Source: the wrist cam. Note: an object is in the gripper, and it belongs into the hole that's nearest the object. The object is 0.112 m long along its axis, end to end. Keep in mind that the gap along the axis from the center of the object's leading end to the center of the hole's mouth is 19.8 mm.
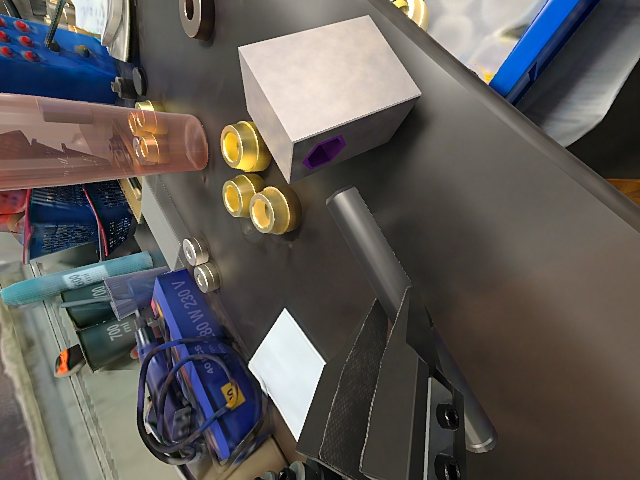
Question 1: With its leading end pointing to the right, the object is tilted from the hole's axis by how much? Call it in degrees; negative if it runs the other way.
0.6
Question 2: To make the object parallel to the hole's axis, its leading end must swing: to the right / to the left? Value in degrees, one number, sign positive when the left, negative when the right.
0.6
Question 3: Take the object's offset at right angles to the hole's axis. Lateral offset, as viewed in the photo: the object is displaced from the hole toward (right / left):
Left
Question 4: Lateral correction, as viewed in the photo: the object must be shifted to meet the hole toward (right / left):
Right
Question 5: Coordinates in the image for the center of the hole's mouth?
[324, 153]
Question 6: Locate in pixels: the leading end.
[340, 193]
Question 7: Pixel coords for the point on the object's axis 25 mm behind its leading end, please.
[367, 242]
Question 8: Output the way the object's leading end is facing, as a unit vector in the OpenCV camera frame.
[-0.47, -0.87, 0.14]
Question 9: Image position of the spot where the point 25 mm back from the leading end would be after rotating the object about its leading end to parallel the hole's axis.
[368, 242]
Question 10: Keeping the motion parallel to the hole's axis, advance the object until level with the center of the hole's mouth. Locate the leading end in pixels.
[318, 157]
